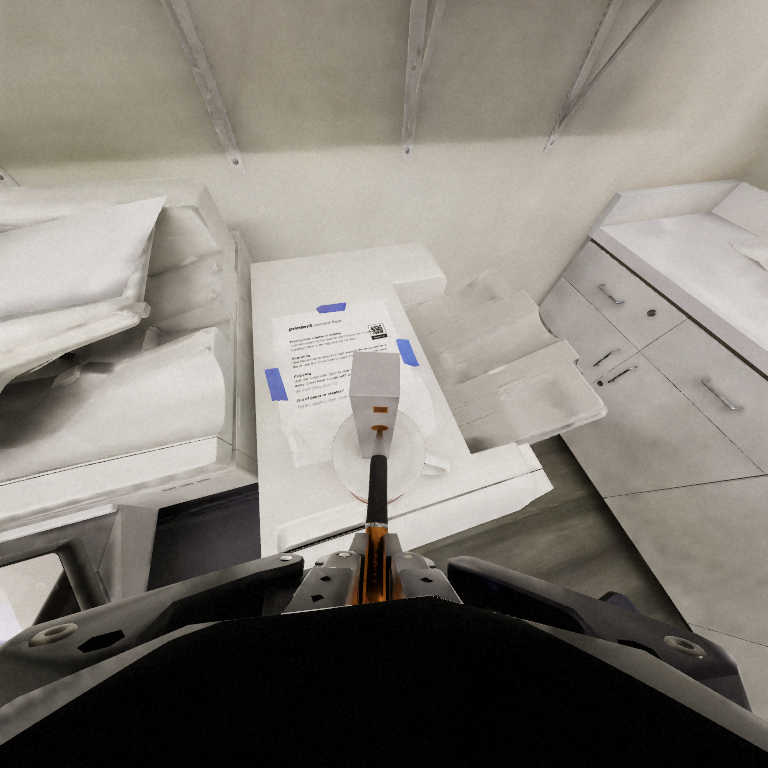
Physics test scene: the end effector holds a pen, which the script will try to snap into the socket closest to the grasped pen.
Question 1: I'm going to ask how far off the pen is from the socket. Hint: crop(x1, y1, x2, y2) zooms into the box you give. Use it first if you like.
crop(320, 400, 420, 500)
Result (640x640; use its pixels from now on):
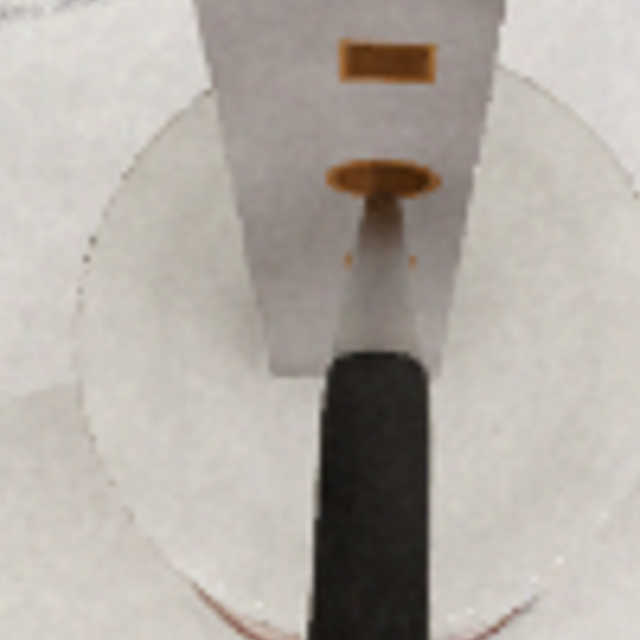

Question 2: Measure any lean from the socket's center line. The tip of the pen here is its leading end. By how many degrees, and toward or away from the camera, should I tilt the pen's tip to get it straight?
7 degrees, toward the camera.

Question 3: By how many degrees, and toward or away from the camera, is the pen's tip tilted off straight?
7 degrees, away from the camera.

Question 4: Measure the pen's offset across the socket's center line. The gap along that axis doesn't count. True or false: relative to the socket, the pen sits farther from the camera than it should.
True

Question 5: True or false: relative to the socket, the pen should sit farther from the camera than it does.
False

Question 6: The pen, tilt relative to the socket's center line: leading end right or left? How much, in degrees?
0°

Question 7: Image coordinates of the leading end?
(382, 196)

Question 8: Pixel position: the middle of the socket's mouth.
(382, 179)

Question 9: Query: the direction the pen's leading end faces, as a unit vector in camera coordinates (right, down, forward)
[0.02, -0.80, 0.60]

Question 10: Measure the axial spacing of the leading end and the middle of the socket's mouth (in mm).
0.3 mm

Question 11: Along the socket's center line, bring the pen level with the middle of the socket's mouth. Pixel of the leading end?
(382, 194)

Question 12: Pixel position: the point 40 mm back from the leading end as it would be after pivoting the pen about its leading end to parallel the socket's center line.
(368, 618)
